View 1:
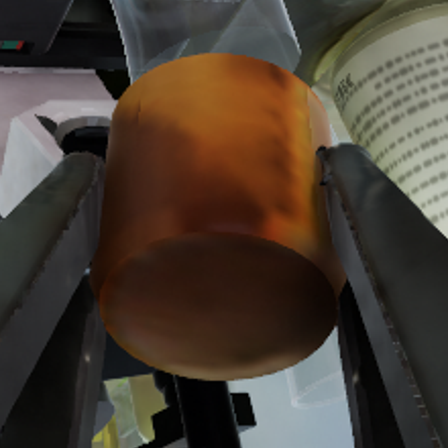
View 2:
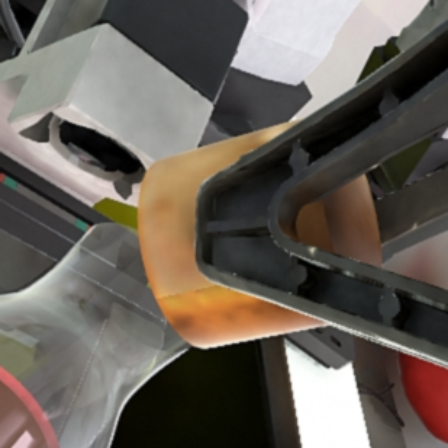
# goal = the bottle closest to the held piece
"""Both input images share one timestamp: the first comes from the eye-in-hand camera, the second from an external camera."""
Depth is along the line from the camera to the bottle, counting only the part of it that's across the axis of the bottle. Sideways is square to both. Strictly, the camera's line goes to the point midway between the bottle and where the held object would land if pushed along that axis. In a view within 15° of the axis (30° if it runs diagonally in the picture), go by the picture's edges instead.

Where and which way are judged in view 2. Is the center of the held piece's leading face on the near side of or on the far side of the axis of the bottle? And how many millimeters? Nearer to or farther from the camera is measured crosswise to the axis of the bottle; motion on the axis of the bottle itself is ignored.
far side, 2 mm
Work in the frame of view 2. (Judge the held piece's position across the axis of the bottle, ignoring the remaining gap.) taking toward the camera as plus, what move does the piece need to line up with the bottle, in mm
+2 mm
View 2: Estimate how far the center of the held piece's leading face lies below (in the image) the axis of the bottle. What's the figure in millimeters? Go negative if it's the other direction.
1
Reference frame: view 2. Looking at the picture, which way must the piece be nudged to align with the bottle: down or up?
Up
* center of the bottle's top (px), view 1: [217, 74]
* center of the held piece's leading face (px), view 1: [219, 137]
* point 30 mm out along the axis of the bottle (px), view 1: [272, 270]
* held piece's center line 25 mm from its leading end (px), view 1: [218, 285]
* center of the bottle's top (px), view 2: [144, 285]
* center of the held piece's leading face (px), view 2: [190, 253]
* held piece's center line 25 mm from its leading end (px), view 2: [331, 220]
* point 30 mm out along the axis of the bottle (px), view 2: [267, 178]
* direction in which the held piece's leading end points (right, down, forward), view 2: [-0.92, 0.17, 0.35]
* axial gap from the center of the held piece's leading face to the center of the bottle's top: 10 mm
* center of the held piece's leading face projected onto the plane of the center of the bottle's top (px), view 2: [153, 285]
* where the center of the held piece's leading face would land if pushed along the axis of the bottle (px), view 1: [203, 78]
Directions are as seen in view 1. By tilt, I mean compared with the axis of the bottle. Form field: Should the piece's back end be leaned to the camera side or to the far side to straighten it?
The back end should be leaned 21.8° to the far side.
